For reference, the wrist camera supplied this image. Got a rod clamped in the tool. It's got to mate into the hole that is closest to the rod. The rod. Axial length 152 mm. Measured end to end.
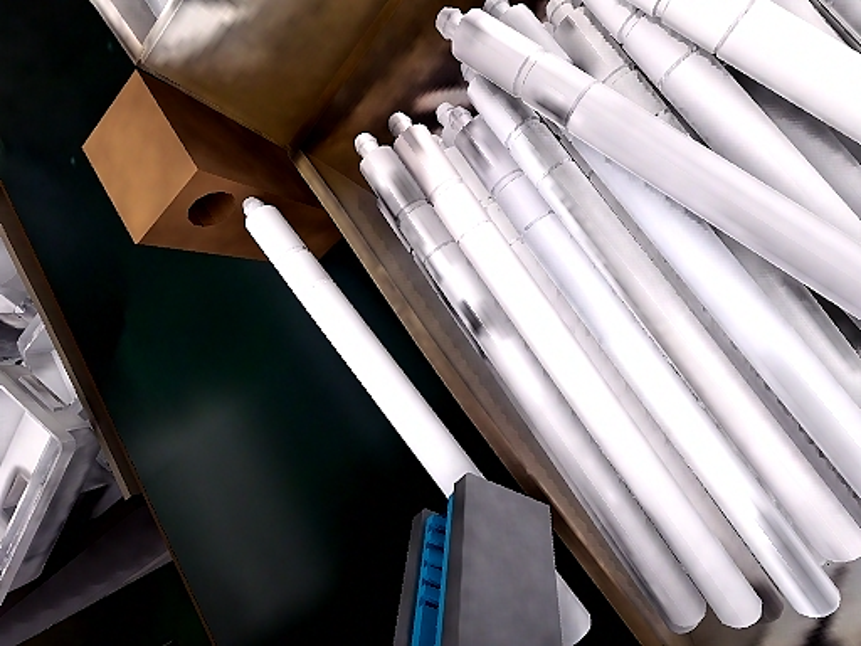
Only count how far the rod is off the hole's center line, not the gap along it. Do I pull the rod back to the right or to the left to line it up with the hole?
left

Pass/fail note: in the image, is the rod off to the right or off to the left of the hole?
Off to the right

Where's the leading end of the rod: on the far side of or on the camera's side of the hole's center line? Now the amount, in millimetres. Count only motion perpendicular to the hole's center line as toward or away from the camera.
Far side, 3.5 mm

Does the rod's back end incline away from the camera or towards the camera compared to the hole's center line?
Towards

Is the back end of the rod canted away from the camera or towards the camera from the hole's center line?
Towards

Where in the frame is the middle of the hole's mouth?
(212, 209)

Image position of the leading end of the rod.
(250, 203)

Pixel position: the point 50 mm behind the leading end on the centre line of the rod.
(331, 310)

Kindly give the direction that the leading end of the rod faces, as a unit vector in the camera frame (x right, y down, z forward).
[-0.61, -0.72, 0.34]

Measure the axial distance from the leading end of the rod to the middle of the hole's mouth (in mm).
1.8 mm

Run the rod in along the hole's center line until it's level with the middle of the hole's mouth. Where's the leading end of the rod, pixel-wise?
(247, 199)

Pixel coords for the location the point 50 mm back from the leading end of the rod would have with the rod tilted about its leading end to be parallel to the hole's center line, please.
(327, 324)
